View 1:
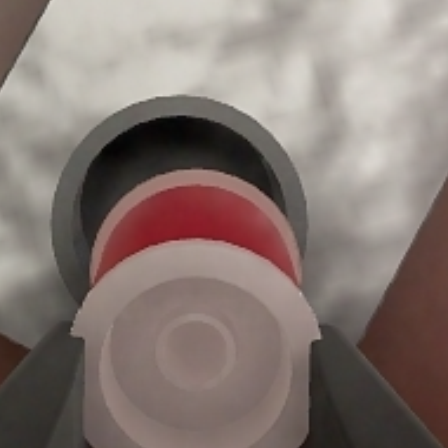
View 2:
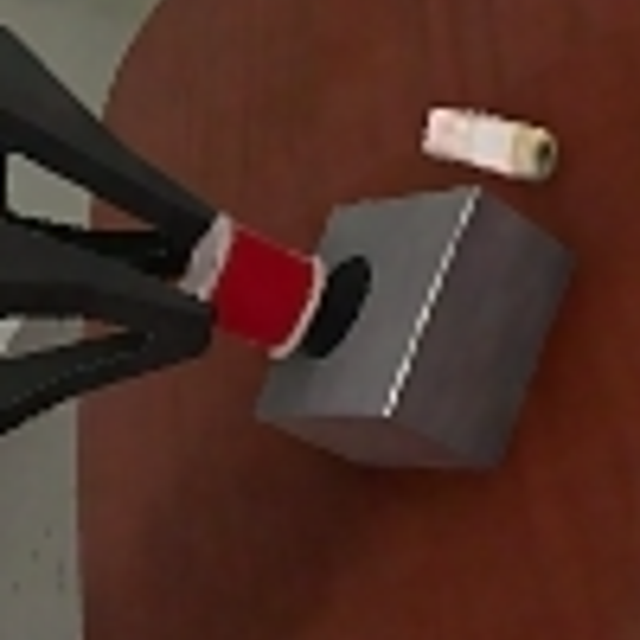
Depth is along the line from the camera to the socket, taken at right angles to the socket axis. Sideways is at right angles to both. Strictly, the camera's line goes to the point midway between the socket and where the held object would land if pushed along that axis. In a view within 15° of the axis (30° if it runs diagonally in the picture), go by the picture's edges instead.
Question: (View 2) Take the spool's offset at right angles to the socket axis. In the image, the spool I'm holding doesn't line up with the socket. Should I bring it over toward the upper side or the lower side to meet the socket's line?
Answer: upper
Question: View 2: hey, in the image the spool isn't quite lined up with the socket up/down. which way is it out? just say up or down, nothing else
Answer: down
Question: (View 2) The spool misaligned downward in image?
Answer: Yes
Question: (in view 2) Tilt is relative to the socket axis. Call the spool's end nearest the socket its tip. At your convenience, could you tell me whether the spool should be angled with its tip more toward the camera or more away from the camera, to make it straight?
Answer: Away
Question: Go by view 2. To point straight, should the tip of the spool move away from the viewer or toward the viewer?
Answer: away
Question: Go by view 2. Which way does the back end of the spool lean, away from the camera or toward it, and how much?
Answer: Away from the camera, 7 degrees.
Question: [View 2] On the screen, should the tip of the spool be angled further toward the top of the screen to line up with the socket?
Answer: No
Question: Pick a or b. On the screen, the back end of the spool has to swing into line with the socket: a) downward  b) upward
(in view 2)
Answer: b
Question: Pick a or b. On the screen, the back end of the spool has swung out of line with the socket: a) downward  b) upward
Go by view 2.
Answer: a
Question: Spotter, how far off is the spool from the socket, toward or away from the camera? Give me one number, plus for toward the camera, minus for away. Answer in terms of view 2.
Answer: -2 mm
